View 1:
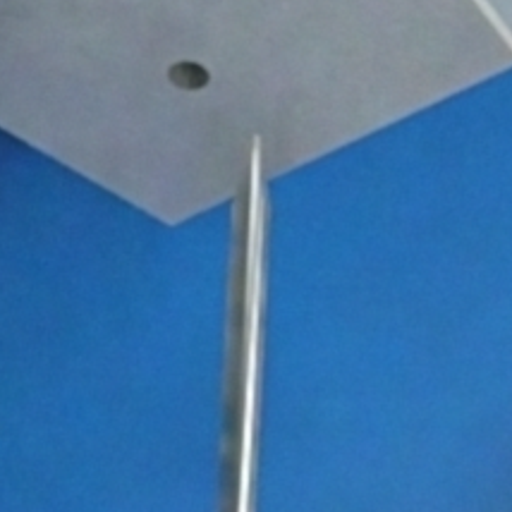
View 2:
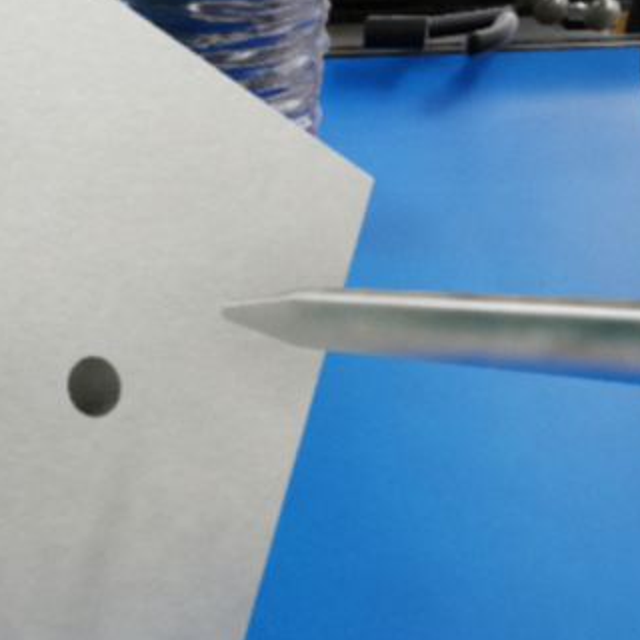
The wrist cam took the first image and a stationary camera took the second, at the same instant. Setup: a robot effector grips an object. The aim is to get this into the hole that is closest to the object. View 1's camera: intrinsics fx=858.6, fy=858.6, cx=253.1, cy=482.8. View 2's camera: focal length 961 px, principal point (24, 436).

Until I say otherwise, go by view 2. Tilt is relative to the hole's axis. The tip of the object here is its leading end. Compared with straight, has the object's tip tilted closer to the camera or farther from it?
Closer to the camera.
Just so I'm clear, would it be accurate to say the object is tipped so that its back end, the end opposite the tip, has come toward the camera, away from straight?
No
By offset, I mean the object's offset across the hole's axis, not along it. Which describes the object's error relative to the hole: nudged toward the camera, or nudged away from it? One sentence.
It's nudged away from the camera.
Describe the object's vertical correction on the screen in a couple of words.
Move it down
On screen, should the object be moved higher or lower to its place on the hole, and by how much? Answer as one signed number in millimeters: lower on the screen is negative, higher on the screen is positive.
-4.1 mm
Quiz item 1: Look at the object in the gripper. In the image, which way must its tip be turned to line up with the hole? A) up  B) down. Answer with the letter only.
B
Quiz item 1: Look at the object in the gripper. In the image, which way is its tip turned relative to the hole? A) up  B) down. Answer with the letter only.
A
